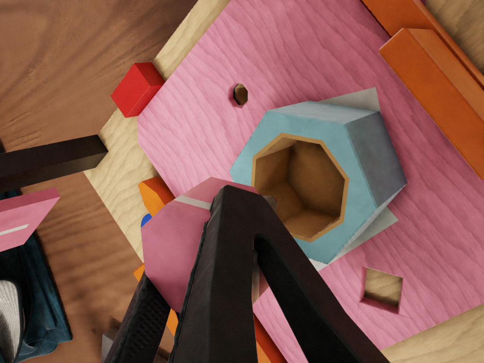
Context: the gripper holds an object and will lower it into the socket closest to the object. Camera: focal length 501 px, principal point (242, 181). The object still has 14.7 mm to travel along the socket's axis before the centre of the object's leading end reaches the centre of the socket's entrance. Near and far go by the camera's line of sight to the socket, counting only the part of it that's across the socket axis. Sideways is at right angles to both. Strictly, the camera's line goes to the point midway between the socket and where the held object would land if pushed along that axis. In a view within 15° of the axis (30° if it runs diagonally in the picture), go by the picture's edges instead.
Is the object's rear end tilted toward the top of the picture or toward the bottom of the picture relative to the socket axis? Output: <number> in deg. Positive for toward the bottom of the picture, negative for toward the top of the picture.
+7
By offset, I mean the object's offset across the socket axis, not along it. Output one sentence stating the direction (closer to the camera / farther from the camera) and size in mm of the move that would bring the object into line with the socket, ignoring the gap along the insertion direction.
Move it 1.5 mm closer to the camera.
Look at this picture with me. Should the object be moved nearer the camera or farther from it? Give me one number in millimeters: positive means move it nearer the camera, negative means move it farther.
+1.5 mm
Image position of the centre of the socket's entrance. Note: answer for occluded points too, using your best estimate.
(296, 188)
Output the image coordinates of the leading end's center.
(271, 201)
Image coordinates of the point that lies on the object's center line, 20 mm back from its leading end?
(238, 228)
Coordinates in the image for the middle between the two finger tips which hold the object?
(204, 226)
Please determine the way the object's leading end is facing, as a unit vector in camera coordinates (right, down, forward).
[0.51, -0.35, 0.78]
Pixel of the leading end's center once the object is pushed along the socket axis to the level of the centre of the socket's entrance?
(293, 190)
